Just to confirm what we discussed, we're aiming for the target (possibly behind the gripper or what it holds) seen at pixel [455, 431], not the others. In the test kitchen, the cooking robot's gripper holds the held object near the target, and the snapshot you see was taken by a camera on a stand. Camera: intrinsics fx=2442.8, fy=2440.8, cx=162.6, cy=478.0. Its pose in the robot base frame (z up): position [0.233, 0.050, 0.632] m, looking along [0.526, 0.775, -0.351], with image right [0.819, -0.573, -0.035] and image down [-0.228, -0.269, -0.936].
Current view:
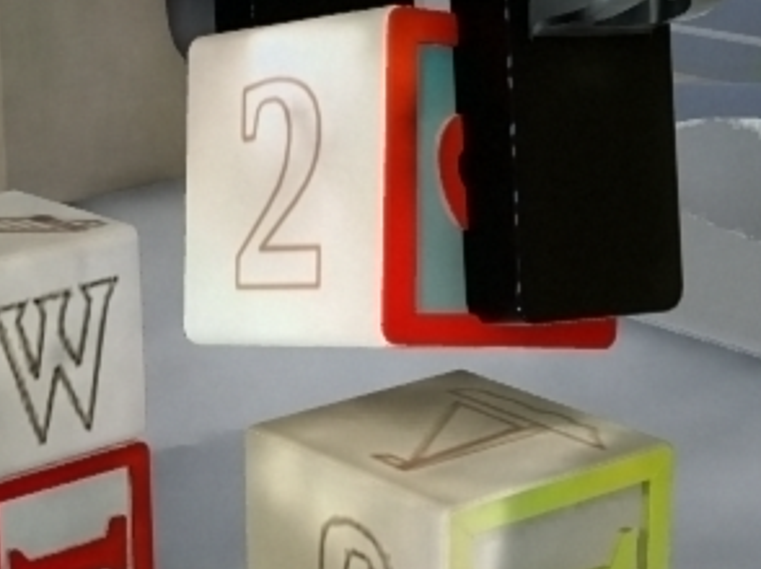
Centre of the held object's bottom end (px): (396, 347)
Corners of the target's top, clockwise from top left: (239, 424), (464, 364), (678, 439), (445, 511)
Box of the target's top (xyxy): [239, 364, 678, 511]
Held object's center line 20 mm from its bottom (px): (401, 140)
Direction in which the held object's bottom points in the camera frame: [-0.02, 1.00, 0.05]
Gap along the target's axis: 9 mm
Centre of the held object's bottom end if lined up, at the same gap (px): (456, 341)
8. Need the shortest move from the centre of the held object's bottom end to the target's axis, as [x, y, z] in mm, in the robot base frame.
[5.6, -2.3, 0.0]
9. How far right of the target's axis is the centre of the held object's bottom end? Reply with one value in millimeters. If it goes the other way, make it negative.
-6
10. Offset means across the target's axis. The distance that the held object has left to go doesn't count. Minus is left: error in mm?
-6 mm
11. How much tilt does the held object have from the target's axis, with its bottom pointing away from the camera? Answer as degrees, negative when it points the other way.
-18
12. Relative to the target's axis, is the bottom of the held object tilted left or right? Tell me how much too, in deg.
1° left
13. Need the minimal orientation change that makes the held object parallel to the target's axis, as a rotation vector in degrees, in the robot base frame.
[13, -12, 0]
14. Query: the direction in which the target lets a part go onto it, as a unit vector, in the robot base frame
[0.00, 0.00, -1.00]
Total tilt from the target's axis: 18°
